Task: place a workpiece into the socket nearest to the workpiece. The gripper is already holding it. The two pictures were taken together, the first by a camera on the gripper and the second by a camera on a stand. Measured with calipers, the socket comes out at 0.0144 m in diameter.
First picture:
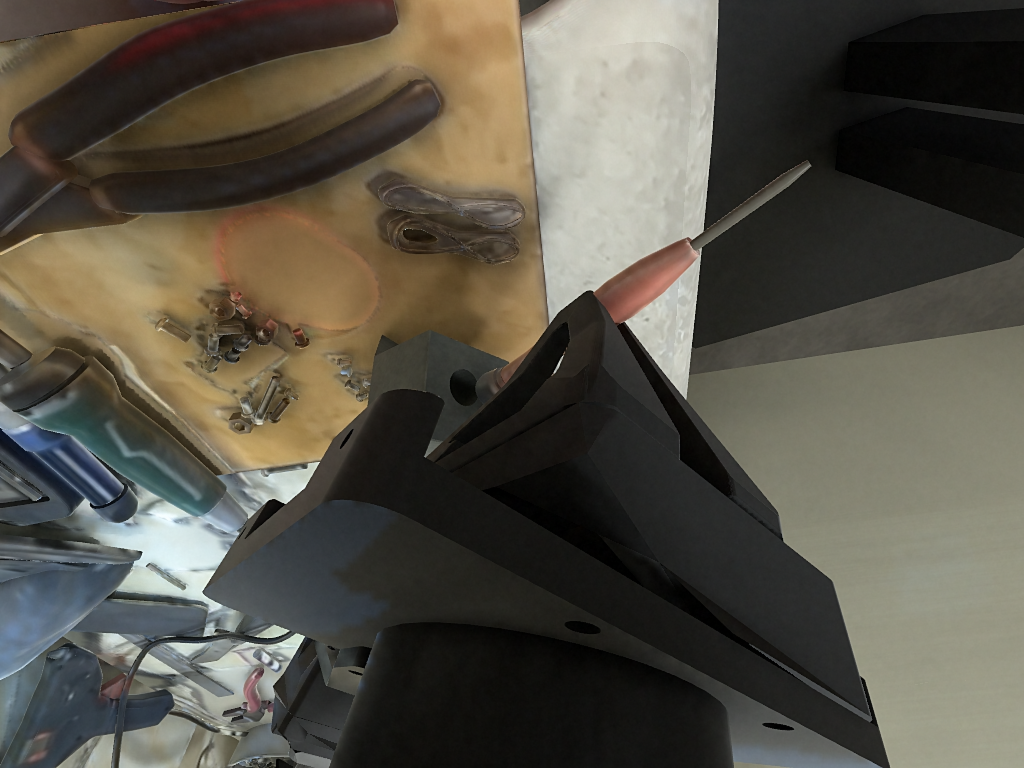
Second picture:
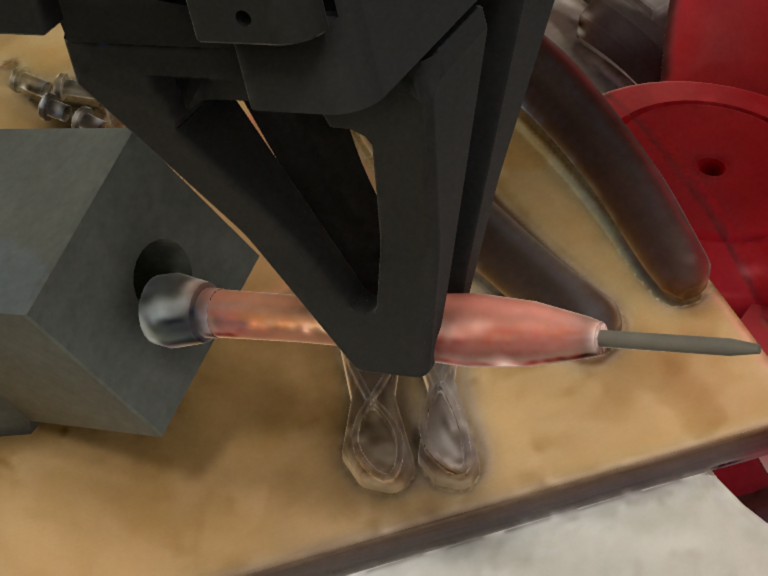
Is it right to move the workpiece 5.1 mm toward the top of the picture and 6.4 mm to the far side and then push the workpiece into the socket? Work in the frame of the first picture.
No. That move goes the wrong way. Tilt the workpiece's tail end 14° toward the bottom of the picture, pivoting on its leading end. Move the workpiece 5.1 mm toward the top of the picture and 6.4 mm to the near side. Then push it straight in.
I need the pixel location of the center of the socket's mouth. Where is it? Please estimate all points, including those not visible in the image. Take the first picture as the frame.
(464, 387)
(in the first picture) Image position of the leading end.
(486, 394)
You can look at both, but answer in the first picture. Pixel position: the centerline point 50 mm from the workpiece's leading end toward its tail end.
(577, 329)
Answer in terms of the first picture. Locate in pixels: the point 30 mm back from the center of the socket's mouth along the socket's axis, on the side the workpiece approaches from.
(521, 369)
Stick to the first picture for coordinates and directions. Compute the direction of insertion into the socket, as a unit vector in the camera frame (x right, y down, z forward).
[-0.72, 0.21, 0.67]
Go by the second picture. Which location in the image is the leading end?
(150, 308)
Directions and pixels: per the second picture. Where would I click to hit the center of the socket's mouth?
(163, 277)
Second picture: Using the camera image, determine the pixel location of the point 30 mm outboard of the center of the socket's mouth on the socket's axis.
(273, 283)
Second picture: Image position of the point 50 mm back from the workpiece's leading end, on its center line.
(385, 324)
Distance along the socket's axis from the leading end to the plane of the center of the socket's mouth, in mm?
3.7 mm
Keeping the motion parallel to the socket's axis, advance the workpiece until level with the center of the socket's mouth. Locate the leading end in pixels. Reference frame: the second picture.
(137, 307)
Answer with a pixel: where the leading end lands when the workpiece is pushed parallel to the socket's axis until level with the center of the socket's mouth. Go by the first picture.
(480, 396)
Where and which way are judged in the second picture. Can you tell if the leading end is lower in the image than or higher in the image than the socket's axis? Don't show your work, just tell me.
Lower
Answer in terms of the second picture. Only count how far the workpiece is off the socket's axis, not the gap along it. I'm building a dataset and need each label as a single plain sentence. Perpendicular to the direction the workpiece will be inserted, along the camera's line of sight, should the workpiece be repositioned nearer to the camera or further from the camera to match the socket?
It should be repositioned further from the camera.
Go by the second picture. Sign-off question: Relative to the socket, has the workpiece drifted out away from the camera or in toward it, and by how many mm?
In toward the camera, 5.7 mm
